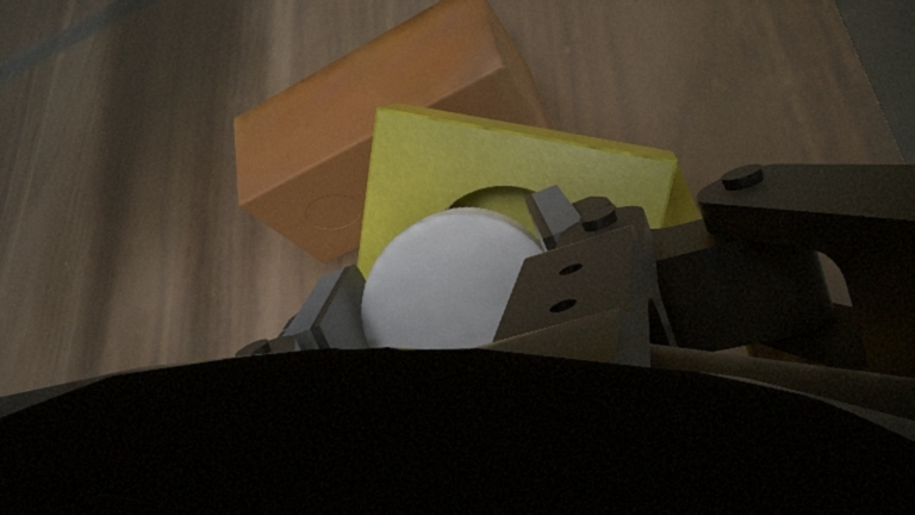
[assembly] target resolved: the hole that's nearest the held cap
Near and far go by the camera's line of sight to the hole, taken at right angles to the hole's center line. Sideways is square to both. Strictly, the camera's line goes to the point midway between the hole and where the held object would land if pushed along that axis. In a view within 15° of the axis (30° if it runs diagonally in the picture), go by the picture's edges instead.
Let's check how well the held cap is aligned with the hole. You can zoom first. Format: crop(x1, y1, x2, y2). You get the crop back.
crop(370, 110, 710, 450)
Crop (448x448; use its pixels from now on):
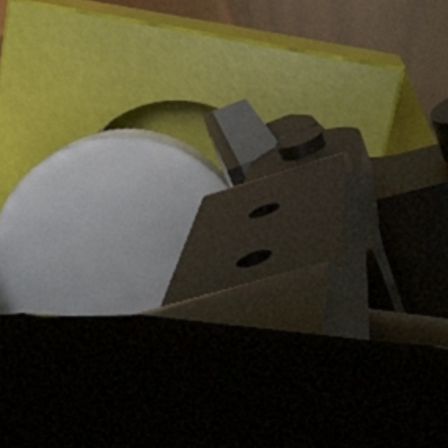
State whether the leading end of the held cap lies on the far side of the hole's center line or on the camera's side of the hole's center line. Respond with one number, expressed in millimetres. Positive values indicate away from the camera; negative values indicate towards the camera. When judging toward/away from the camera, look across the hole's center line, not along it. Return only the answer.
-2
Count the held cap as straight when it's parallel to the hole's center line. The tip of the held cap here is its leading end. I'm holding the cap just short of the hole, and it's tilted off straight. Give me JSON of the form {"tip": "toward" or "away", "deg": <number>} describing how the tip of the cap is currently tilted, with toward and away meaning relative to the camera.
{"tip": "away", "deg": 11}
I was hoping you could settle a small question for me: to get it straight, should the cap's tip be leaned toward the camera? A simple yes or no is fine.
Yes
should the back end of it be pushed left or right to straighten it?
left
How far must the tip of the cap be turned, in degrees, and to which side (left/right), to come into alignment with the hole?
3 degrees, right
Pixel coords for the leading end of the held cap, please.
(128, 248)
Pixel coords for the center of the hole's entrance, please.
(178, 213)
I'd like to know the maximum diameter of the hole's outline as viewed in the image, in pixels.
229 px
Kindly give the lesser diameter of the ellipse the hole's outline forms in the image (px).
217 px
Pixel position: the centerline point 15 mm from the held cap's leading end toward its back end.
(122, 266)
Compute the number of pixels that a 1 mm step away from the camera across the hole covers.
5.1
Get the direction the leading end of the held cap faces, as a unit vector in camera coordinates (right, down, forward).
[0.07, -0.11, 0.99]
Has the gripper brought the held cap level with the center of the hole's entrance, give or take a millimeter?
no
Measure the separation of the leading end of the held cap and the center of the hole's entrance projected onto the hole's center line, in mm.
36 mm
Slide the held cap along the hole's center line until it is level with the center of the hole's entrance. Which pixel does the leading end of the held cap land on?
(165, 192)
